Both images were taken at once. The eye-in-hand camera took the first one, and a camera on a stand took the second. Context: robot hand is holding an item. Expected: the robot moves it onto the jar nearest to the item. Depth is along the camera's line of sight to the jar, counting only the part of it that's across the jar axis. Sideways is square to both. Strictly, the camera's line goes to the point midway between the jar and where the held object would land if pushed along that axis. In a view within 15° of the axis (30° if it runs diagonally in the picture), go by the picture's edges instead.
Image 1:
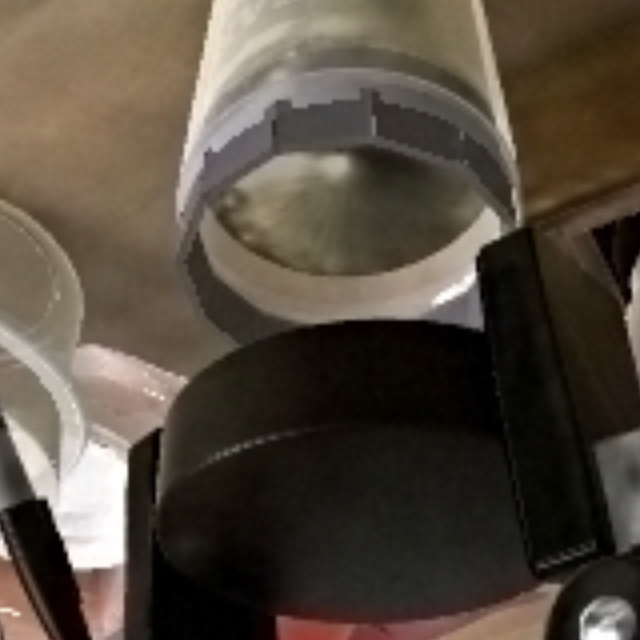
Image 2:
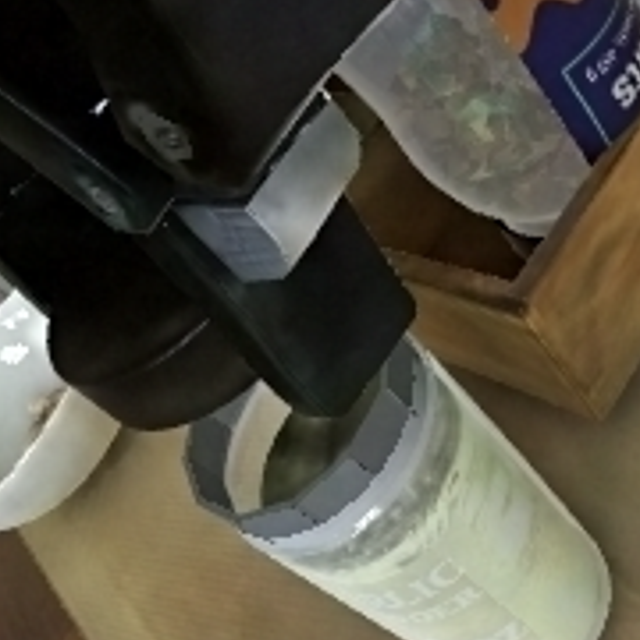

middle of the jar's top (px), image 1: (350, 274)
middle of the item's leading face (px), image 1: (375, 449)
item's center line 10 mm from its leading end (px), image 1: (378, 521)
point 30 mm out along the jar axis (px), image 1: (355, 465)
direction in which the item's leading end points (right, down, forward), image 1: [-0.06, -0.78, 0.63]
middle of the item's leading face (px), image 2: (215, 288)
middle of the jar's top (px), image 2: (278, 398)
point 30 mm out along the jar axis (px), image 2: (152, 302)
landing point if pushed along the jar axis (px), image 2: (307, 364)
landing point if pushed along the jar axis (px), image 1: (369, 311)

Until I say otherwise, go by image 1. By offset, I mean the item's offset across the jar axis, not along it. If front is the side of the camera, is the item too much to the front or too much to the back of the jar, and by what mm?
Too much to the back, 7 mm.

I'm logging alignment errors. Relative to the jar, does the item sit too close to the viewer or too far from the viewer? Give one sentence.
It sits too far from the viewer.

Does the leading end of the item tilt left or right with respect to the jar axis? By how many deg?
right, 0.8°

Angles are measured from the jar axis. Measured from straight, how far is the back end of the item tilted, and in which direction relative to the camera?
3.0°, away from the camera

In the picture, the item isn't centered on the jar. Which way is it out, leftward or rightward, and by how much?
Rightward, 2 mm

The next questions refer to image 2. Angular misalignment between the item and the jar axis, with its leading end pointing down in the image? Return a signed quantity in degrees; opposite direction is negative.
2.5
